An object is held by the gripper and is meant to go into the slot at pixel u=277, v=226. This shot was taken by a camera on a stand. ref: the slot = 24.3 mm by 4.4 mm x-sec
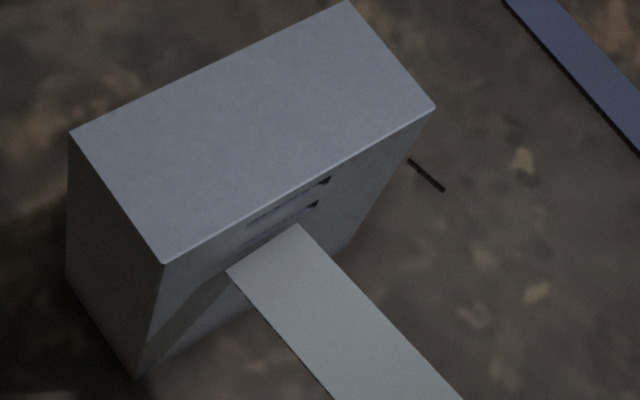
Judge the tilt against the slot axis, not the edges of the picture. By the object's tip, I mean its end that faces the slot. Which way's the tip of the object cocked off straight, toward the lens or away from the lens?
Away
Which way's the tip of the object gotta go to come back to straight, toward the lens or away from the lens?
Toward
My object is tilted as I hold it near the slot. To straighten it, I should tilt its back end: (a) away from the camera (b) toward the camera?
a
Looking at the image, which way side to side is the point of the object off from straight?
Left
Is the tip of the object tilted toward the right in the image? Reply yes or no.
no
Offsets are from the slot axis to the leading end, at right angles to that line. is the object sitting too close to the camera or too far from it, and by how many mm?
too close to the camera, 2.2 mm
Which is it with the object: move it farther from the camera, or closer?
Move it farther from the camera, 2.2 mm.
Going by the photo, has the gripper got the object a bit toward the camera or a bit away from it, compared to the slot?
A bit toward the camera, 2.2 mm.
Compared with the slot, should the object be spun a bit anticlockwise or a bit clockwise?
clockwise
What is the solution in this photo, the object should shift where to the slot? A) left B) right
B
